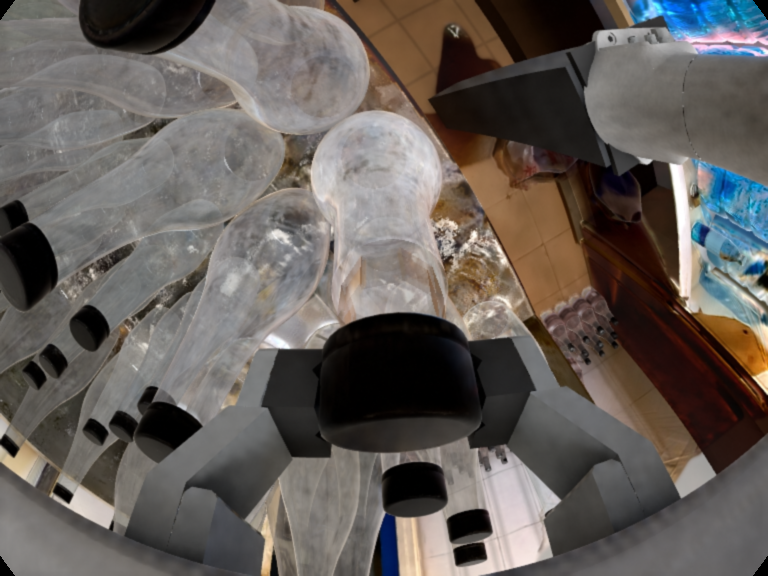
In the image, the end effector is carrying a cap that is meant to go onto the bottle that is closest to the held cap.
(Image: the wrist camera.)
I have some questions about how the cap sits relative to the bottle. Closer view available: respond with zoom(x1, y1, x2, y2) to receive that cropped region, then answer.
zoom(270, 260, 530, 520)
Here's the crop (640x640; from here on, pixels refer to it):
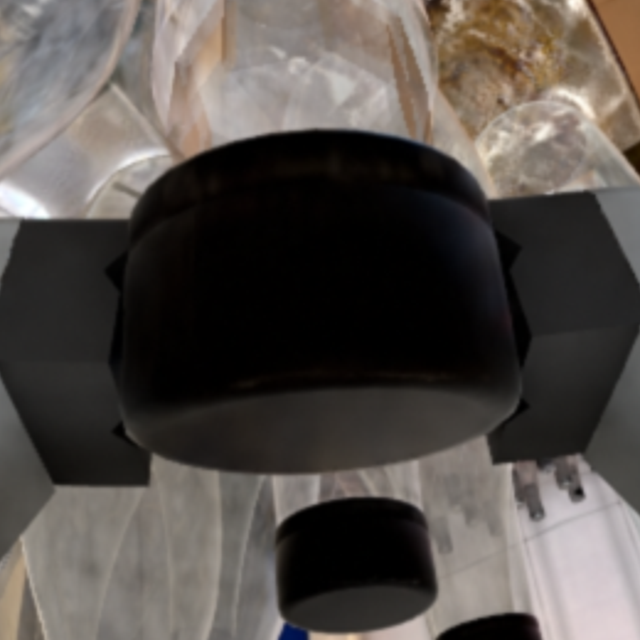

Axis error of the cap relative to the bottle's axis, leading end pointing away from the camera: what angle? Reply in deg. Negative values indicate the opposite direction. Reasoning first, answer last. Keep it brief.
Leading end at (309, 233)
10 mm back along its center line: (316, 344)
If it were straight, that would be at (318, 322)
The difference has a component of 27.8 px away from the camera
At about 8.46 px/mm, that's 27.8 / 8.46 = 3.3 mm
Its back end leans asin(3.3 / 10) = 19° that way, so its leading end points toward the camera
Answer: -19

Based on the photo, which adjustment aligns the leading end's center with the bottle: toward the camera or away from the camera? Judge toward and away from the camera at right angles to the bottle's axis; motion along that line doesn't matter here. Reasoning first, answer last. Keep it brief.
Leading end at (309, 233), bottle at (304, 158)
Gap along the axis ≈ 6.6 mm
Pushed straight on, it lands at (304, 185)
Its miss has a component of 26.9 px away from the camera
Scale that way ≈ 8.87 px/mm
Offset = 26.9 / 8.87 = 3.0 mm
Answer: toward

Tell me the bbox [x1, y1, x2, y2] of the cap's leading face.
[128, 127, 486, 305]

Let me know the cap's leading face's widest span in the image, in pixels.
358 px

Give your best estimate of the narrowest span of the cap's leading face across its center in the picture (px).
177 px

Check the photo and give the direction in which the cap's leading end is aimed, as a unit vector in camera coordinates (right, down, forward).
[-0.04, -0.76, 0.65]

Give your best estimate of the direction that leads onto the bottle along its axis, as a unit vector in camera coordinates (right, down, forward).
[-0.04, -0.50, 0.87]

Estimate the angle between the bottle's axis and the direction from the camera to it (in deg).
37 degrees

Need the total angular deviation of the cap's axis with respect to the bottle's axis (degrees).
19 degrees
